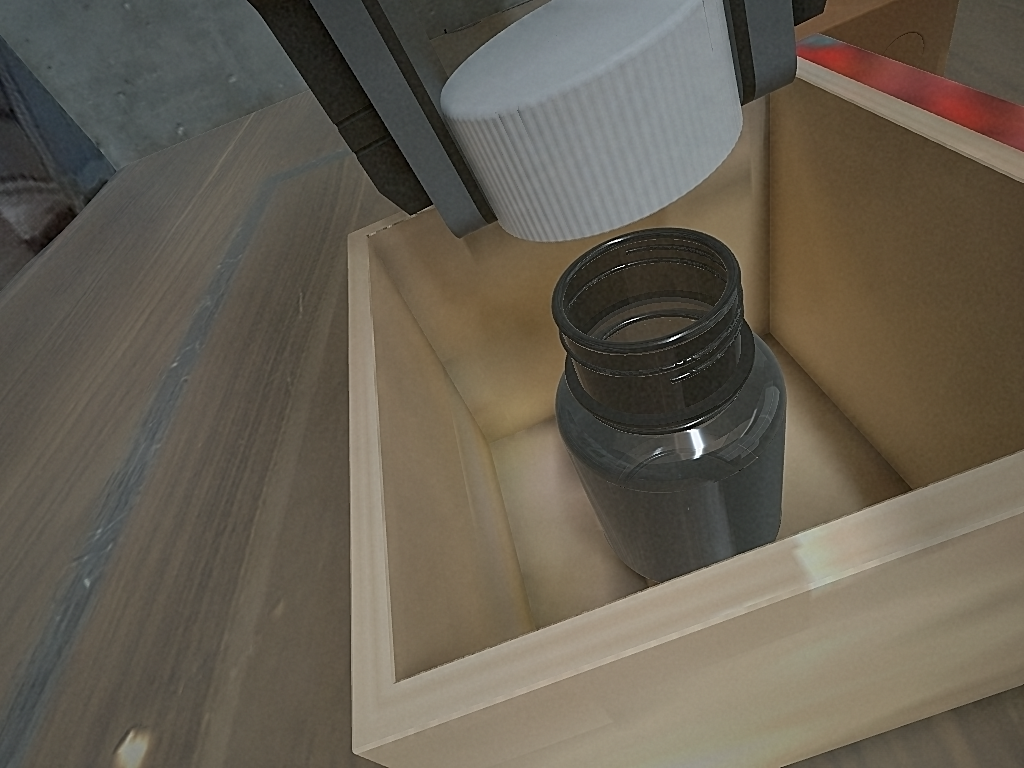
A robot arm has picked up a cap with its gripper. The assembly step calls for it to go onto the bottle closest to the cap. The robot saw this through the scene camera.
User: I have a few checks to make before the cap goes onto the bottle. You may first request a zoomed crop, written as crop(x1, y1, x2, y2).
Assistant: crop(360, 0, 930, 570)
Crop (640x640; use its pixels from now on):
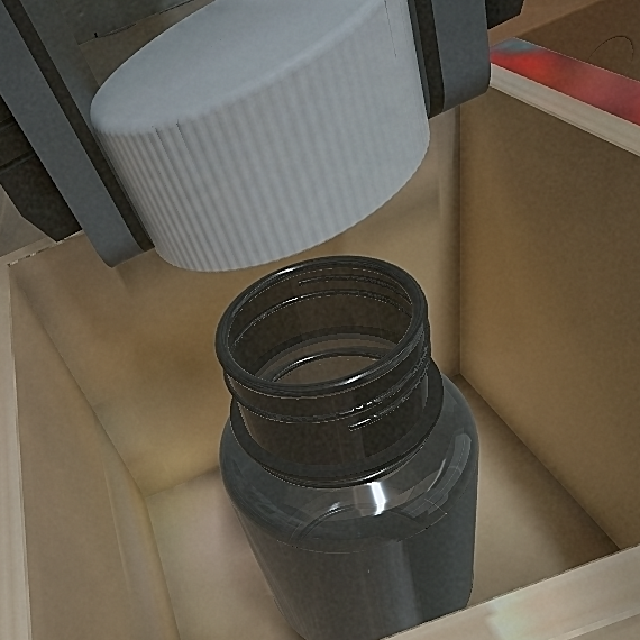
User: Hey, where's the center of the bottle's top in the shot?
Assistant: (314, 315)
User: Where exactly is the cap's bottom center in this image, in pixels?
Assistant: (279, 181)
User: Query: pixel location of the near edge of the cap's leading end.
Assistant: (294, 256)
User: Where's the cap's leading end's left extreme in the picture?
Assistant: (153, 234)
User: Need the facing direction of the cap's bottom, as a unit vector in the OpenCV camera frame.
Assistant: [0.42, 0.64, 0.64]
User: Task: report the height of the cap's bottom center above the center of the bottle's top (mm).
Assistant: 22.9 mm
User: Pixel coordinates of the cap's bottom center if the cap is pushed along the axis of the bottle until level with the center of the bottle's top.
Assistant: (308, 318)
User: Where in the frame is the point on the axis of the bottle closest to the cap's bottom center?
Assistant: (286, 178)
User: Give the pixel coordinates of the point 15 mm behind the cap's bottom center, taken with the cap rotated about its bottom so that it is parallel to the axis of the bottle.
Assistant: (254, 60)
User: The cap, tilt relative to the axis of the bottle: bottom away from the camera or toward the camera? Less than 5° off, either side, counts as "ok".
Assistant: ok
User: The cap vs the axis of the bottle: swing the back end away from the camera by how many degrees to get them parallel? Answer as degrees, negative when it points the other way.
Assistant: -1
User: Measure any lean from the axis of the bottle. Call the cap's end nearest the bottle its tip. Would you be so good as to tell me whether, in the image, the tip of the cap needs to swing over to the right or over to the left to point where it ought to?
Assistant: It needs to swing 7° over to the left.
